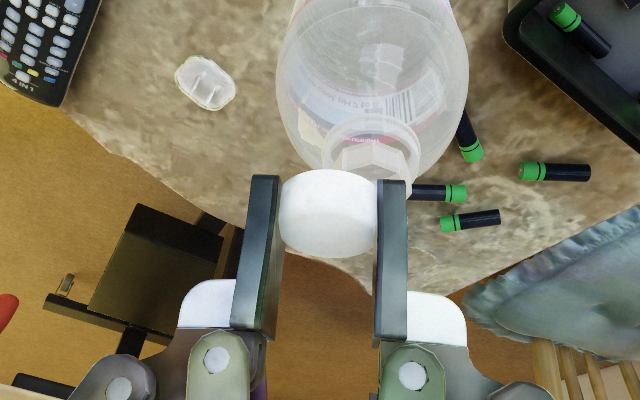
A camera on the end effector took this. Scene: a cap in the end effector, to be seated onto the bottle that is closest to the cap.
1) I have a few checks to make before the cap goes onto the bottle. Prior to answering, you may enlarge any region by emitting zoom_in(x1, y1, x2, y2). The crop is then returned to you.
zoom_in(220, 20, 500, 300)
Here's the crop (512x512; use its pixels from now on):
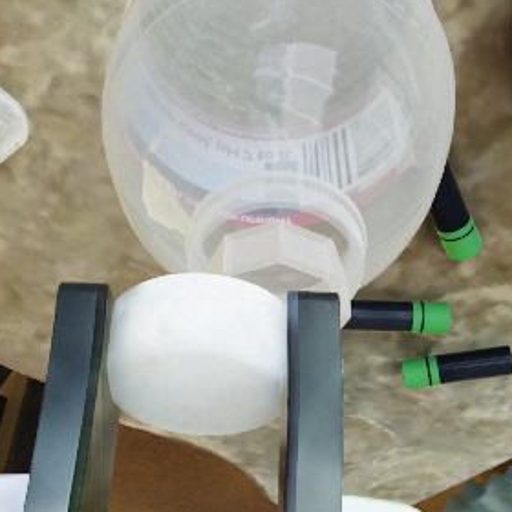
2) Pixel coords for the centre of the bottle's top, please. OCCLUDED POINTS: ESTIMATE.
[274, 312]
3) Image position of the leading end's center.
[202, 329]
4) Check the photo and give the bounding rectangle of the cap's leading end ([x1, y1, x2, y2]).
[108, 271, 297, 377]
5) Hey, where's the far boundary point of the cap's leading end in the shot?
[203, 376]
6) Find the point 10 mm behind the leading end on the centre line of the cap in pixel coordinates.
[197, 390]
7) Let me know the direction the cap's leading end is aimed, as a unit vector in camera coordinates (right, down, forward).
[0.08, -0.83, 0.55]
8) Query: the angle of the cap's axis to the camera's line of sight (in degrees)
56.7 degrees
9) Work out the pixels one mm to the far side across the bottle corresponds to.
5.0
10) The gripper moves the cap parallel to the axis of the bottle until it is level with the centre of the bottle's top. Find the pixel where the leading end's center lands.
[203, 314]
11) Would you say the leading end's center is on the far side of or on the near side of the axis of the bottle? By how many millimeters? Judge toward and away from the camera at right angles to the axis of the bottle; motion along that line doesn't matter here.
far side, 0.9 mm
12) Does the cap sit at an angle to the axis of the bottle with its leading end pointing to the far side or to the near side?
near side
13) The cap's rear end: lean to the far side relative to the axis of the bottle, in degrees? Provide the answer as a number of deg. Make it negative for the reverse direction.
11.1
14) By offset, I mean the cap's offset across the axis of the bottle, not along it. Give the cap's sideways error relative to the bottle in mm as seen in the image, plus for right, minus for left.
-10.2 mm
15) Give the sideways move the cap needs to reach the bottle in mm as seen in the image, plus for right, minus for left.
+10.2 mm
